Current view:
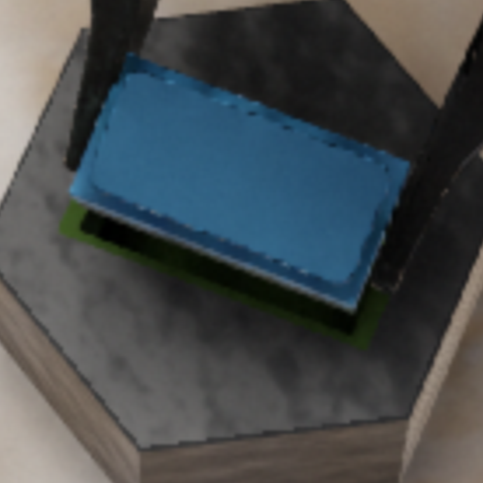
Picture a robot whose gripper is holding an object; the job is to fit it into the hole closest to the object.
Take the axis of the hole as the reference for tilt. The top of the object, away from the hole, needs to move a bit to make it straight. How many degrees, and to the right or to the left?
2° to the right
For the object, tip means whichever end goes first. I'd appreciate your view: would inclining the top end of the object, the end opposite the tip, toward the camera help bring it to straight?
No
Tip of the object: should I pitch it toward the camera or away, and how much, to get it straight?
Toward, 18°
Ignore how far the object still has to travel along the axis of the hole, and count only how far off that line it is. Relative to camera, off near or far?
Far
